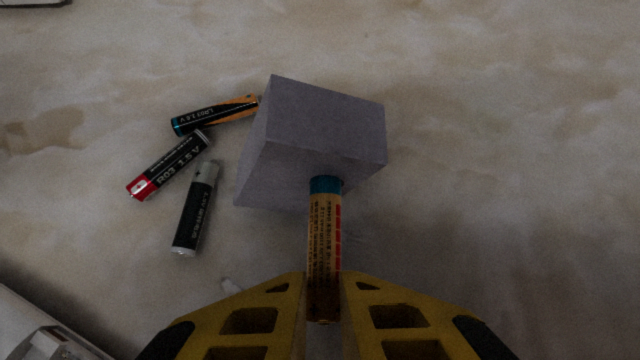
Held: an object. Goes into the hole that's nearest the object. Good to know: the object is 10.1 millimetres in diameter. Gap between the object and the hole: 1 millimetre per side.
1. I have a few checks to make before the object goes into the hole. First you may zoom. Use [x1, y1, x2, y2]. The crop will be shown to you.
[210, 110, 410, 310]
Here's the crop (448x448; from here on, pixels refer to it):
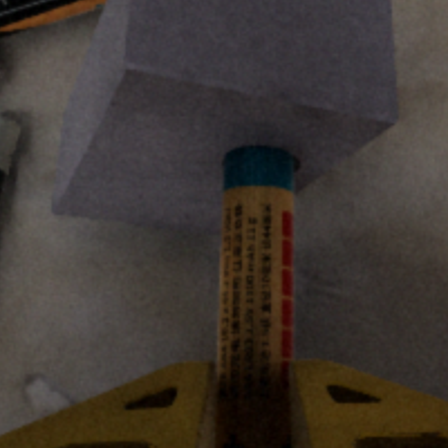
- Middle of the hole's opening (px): (261, 164)
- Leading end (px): (258, 152)
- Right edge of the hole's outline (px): (300, 165)
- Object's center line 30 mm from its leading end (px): (255, 370)
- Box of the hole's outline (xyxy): [221, 149, 300, 178]
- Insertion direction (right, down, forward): [0.02, -0.92, 0.38]
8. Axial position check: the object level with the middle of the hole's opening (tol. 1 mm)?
Yes
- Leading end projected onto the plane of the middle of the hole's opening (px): (259, 147)
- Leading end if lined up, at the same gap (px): (261, 170)
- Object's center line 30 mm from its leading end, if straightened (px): (255, 368)
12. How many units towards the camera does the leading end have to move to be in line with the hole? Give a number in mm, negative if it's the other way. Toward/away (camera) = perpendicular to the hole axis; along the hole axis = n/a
-7
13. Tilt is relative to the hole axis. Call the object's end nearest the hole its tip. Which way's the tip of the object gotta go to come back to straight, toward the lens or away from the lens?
Away
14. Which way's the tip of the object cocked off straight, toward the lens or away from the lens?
Toward
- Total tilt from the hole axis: 5 degrees
